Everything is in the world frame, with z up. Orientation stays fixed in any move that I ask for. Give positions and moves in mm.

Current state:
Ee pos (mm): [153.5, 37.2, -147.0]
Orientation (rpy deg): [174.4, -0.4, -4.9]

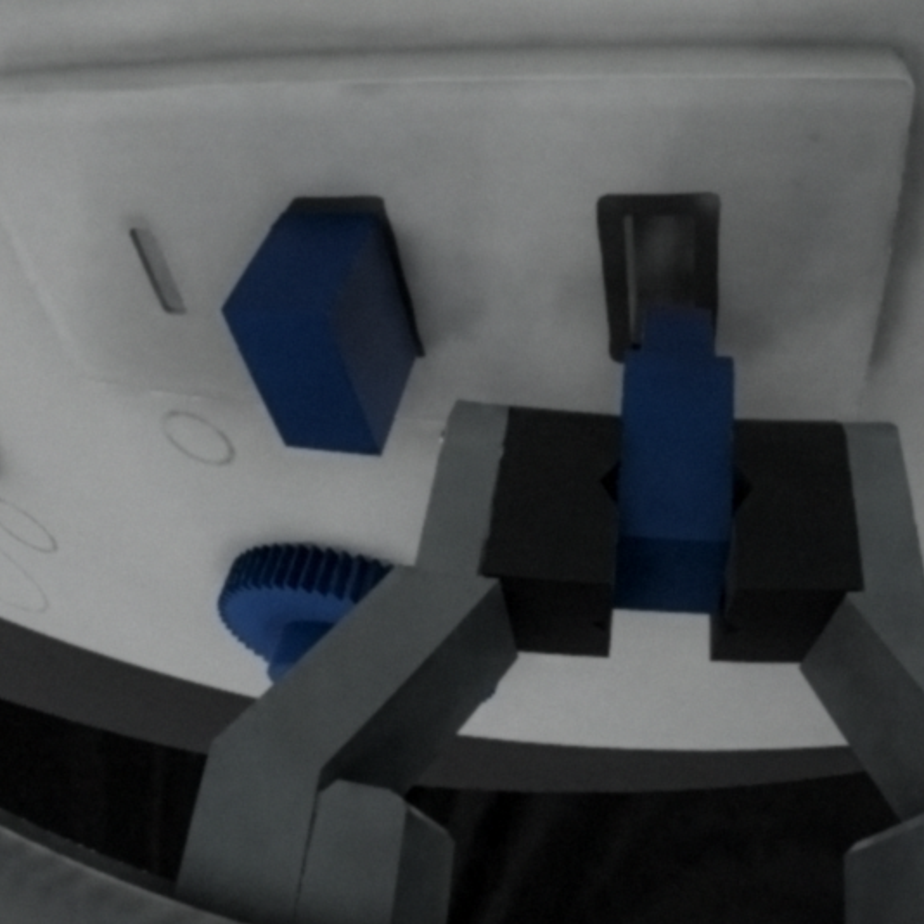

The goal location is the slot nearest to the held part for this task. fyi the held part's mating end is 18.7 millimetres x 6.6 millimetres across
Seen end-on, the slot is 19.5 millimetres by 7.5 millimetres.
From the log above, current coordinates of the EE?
[153.5, 37.2, -147.0]
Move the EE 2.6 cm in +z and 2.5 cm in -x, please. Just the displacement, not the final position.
[-25.0, 0.0, 26.0]
